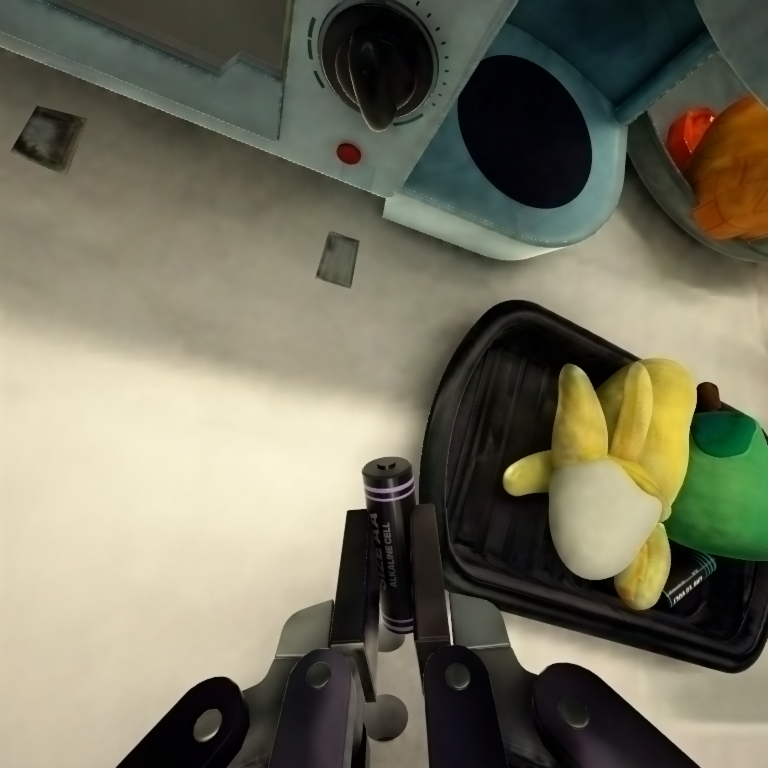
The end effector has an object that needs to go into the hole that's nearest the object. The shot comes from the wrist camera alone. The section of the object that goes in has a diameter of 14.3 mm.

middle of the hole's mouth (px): (384, 716)
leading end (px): (404, 616)
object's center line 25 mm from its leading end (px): (395, 543)
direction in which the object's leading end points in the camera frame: [0.12, 0.97, 0.21]
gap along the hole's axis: 33.4 mm
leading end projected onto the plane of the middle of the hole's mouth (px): (410, 713)

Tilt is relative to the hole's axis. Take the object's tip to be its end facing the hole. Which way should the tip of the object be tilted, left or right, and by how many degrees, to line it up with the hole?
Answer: Left, 3 degrees

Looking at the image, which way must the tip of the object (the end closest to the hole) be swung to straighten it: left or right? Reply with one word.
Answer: left

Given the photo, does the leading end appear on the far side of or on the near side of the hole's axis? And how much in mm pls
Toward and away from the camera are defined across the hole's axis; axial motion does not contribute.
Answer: 0.3 mm to the far side

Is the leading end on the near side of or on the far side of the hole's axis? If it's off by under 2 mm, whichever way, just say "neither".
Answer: neither

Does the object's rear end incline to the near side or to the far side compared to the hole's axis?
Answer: near side

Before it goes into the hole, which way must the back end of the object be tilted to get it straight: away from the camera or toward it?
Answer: The back end must be tilted 4° away from the camera.
